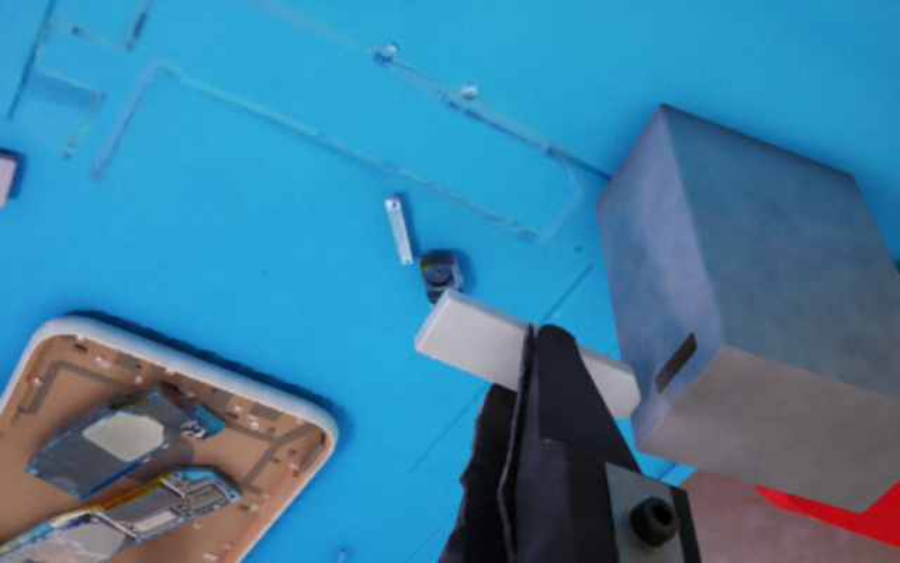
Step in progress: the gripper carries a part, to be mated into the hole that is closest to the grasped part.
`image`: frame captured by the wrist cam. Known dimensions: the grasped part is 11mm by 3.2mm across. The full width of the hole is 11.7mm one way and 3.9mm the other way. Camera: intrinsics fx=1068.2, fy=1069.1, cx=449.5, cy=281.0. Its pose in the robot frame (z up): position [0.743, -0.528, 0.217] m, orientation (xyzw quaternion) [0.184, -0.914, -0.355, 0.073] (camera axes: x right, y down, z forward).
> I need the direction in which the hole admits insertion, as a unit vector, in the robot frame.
[-1.00, 0.00, 0.00]
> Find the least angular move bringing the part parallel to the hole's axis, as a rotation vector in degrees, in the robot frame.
[0, -1, 7]
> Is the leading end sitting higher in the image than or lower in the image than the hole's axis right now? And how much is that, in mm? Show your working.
Leading end at (634, 402), hole at (675, 363)
Gap along the axis ≈ 1.5 mm
Pushed straight in, it lands at (642, 404)
Its miss has a component of 49.1 px down in the image
Scale that way ≈ 6.25 px/mm
Offset = 49.1 / 6.25 = 7.9 mm
=> 7.9 mm lower
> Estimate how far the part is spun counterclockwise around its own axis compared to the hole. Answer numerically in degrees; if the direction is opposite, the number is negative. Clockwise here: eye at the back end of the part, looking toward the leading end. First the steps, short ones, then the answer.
Across its leading end, its midline runs from (623, 416) to (645, 388)
Matched to the hole, that would run from (622, 413) to (646, 391)
So it's rolled about 12° counterclockwise
=> +12
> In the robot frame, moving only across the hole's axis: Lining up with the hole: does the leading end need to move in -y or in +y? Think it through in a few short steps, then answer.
Move down in the image ≈ -7.9 mm, along [0.00, 0.74, 0.67]
Move away from the camera ≈ -7.0 mm, along [0.00, 0.67, -0.74]
y: -7.9 × 0.74 + -7.0 × 0.67 = -10.5 mm
=> -y
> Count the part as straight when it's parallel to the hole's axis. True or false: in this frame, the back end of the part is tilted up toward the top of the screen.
True
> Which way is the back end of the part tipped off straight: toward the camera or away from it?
The back end is tipped toward the camera.
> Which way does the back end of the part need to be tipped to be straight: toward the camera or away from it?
The back end needs to be tipped away from the camera.
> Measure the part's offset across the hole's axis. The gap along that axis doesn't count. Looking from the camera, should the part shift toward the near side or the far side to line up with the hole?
Near side
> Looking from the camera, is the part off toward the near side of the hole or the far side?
Far side
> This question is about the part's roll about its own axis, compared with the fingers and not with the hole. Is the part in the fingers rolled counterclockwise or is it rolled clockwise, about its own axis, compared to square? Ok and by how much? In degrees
12° counterclockwise
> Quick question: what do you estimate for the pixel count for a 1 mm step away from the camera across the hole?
3.1
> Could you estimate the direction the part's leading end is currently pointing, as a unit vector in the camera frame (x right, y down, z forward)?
[0.87, 0.37, 0.33]
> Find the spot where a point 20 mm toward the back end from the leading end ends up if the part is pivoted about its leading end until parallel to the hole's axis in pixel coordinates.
(523, 370)
